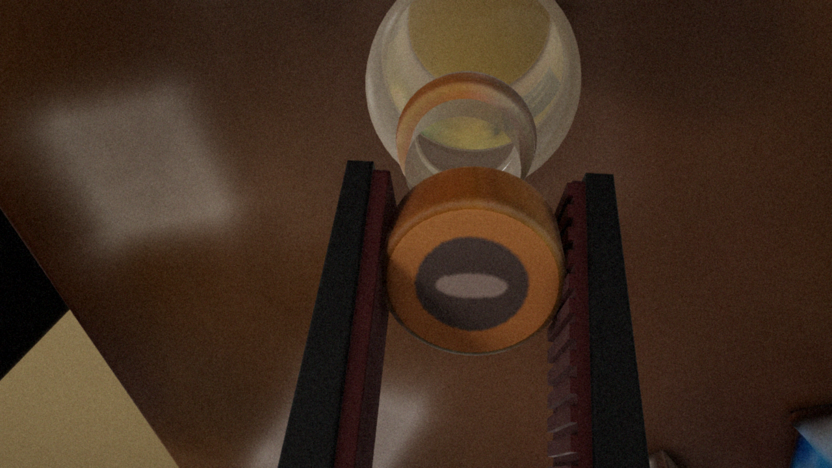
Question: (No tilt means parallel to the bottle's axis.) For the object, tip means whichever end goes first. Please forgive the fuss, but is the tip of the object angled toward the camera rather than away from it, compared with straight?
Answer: No
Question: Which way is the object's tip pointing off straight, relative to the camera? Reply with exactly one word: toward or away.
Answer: away
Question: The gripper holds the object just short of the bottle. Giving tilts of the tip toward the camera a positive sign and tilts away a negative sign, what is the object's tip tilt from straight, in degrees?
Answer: -2.4°
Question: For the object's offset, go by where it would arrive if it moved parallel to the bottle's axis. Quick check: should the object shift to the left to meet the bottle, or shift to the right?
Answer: It should shift to the left.
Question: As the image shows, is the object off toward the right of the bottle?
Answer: Yes
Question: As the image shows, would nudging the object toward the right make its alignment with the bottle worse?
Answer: Yes
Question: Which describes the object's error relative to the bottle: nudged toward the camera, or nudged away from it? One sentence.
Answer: It's nudged away from the camera.
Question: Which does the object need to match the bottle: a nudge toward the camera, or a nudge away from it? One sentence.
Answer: It needs a nudge toward the camera.
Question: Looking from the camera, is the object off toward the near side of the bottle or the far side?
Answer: Far side
